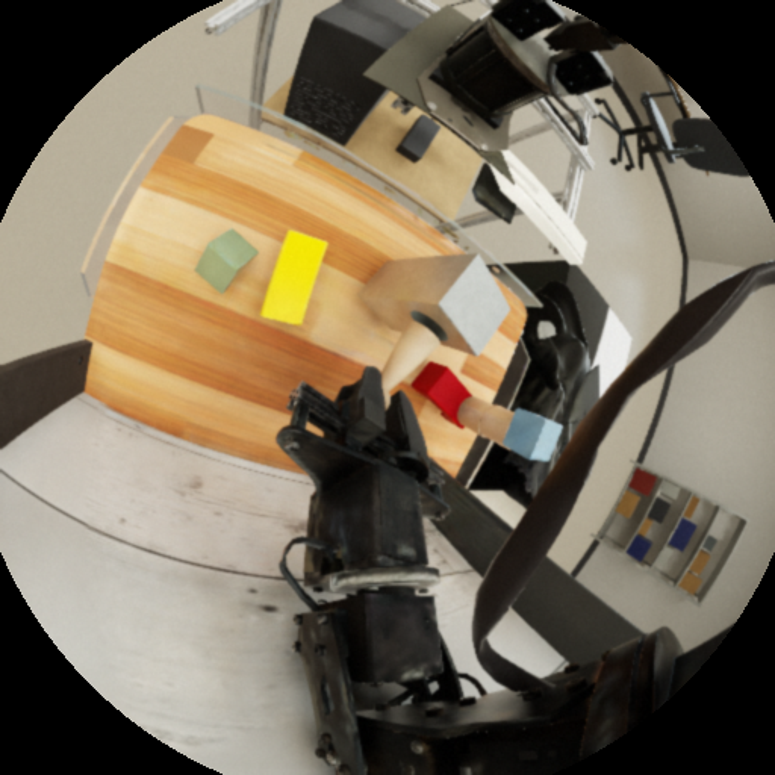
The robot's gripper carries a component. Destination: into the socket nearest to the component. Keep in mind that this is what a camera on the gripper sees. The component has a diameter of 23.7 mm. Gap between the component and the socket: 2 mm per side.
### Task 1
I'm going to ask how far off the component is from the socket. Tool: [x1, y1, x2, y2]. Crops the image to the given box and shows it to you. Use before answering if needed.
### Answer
[370, 280, 530, 440]
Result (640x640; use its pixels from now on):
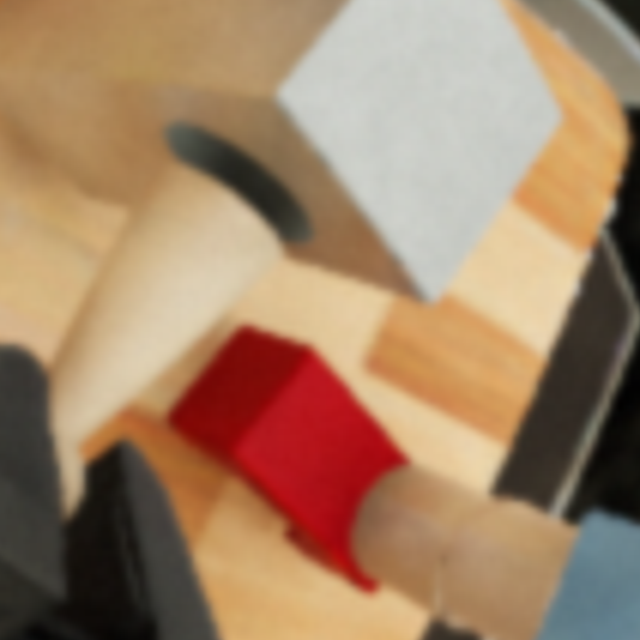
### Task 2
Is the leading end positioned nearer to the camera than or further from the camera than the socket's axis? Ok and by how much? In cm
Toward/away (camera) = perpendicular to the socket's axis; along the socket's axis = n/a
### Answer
Can't tell exactly from this view: probably between 0.1 cm nearer and 1.2 cm further. A closer look or another angle would help.
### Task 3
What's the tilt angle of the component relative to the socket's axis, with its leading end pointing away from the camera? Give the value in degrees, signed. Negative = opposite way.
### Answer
-0.7
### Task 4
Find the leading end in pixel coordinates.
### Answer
(219, 210)
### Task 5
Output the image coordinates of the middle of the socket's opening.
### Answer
(238, 184)
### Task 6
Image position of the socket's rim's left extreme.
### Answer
(165, 128)
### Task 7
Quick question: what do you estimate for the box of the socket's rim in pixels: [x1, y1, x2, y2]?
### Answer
[164, 122, 313, 244]
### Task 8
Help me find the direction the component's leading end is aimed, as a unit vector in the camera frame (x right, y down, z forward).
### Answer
[0.61, -0.79, 0.05]
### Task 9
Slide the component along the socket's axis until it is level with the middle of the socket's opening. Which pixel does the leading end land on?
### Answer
(236, 189)
